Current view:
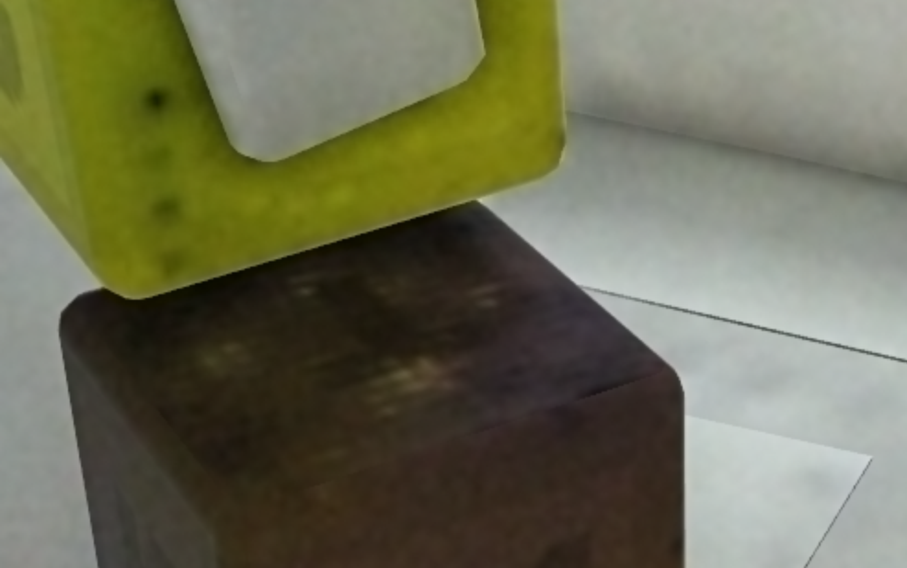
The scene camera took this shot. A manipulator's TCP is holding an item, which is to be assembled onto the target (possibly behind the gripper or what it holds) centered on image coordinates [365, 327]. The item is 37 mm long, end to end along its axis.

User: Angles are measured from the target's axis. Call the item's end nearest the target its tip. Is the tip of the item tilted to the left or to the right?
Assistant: The tip is tilted to the right.
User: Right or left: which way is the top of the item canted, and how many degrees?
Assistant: Left, 2.0 degrees
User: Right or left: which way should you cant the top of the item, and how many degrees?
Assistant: Right, 2.0 degrees
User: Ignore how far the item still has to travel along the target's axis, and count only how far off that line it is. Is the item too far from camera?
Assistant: Yes
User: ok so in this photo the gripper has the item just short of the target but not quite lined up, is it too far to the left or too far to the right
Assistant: too far to the left
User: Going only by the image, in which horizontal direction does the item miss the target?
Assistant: Leftward
